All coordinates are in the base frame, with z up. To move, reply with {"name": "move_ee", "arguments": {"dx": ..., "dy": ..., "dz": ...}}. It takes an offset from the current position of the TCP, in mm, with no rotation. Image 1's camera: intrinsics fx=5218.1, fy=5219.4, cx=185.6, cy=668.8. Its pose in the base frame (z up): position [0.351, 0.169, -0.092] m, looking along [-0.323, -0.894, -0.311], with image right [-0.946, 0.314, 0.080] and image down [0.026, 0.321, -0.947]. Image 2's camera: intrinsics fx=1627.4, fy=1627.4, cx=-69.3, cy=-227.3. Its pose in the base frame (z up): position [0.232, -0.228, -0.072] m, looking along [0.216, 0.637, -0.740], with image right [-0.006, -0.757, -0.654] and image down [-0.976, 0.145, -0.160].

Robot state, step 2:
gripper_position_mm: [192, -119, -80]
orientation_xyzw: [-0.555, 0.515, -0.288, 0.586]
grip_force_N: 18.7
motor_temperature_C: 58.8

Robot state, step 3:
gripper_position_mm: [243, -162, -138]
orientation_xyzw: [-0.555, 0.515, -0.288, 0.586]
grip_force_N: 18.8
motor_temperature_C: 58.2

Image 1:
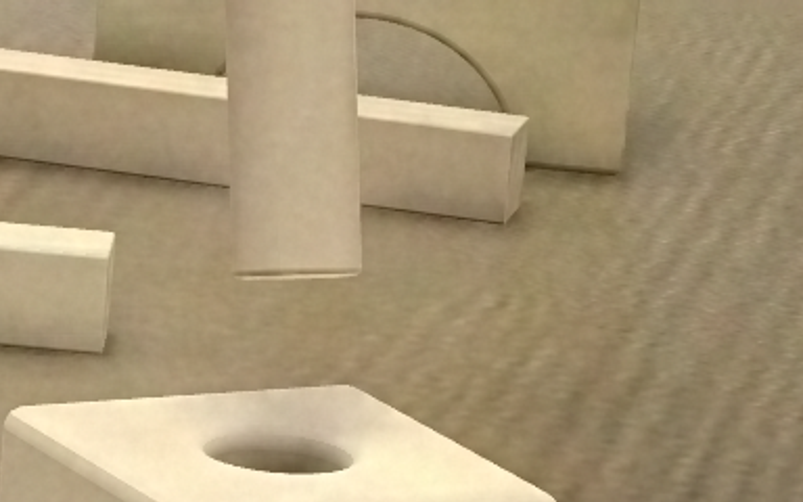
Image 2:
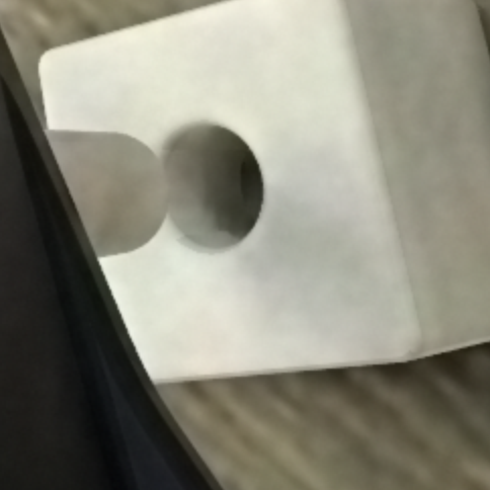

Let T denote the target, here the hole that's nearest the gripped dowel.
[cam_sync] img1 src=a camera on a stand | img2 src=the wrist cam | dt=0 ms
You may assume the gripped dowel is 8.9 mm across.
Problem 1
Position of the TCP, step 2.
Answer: [192, -119, -80]
